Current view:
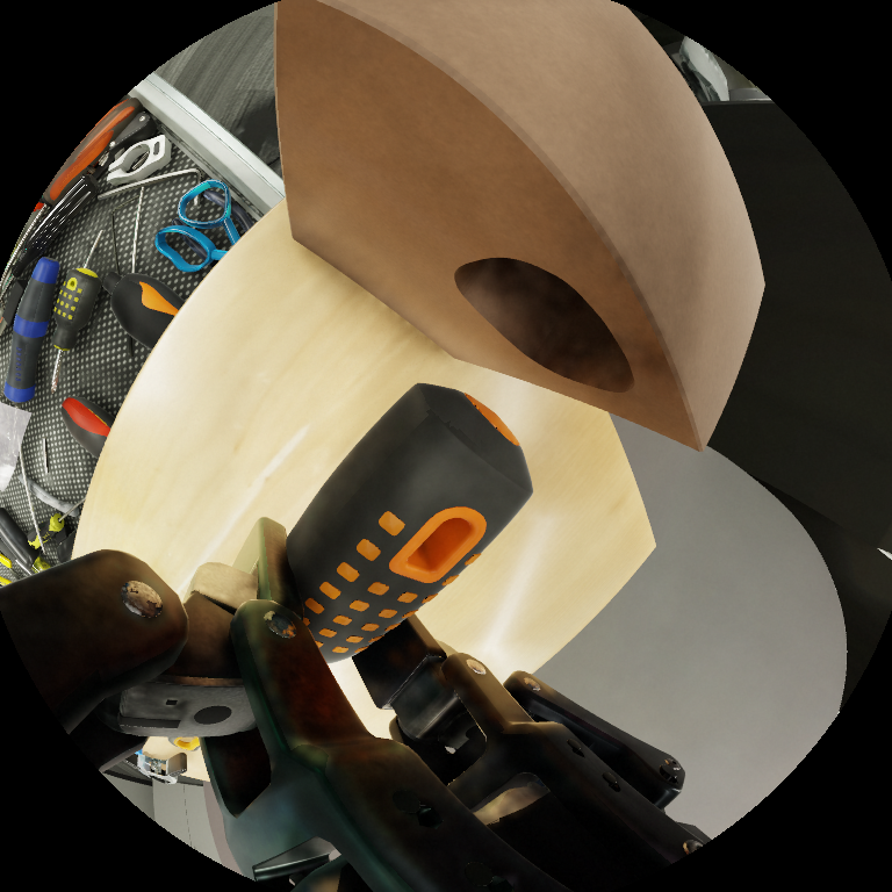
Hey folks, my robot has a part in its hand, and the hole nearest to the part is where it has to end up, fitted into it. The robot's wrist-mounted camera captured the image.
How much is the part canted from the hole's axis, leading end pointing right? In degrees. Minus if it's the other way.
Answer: 7
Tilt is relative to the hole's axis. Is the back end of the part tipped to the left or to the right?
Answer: left
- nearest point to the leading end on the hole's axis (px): x=487, y=405
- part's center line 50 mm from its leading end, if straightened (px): x=353, y=608
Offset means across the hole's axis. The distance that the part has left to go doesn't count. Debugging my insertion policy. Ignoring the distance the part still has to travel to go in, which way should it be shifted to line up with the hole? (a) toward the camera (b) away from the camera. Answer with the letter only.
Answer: a
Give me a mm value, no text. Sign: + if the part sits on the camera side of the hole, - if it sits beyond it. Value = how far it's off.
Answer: -4
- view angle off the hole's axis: 68°
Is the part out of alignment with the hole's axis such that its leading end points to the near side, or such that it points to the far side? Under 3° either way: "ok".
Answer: near side
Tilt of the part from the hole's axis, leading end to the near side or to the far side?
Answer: near side
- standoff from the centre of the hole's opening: 17 mm
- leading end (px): x=496, y=413
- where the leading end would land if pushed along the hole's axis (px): x=546, y=341
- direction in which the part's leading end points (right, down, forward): [0.66, -0.72, -0.22]
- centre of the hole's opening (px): x=540, y=329
